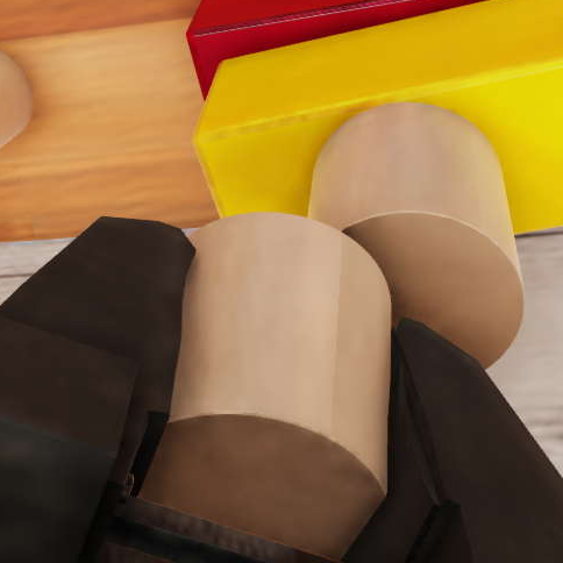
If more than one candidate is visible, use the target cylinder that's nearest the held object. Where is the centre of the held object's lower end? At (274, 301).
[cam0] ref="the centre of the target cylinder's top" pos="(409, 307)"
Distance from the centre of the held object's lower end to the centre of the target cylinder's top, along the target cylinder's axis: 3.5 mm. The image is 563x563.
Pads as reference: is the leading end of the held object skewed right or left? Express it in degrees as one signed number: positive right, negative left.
-0.8

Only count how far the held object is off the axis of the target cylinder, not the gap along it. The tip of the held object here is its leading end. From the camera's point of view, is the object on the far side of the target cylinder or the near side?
The near side

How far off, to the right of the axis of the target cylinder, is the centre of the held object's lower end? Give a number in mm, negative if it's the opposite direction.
-17

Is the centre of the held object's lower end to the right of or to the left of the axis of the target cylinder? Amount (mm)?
Left, 17 mm

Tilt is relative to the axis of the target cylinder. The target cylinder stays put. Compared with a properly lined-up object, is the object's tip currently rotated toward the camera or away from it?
The tip is rotated 5.8° toward the camera.

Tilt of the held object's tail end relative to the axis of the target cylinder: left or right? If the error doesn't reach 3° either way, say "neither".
neither

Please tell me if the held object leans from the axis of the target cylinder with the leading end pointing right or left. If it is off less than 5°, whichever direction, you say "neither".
neither

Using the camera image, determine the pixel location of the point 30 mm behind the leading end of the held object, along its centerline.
(245, 508)

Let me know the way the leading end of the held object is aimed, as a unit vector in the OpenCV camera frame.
[0.10, -0.56, 0.82]

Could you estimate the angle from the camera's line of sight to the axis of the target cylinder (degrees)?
37.8°

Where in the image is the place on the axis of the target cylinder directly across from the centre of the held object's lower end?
(409, 324)

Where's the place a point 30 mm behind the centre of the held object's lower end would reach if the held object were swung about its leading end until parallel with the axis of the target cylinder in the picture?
(240, 487)

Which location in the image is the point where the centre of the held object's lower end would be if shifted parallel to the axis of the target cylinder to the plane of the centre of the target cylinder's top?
(277, 284)
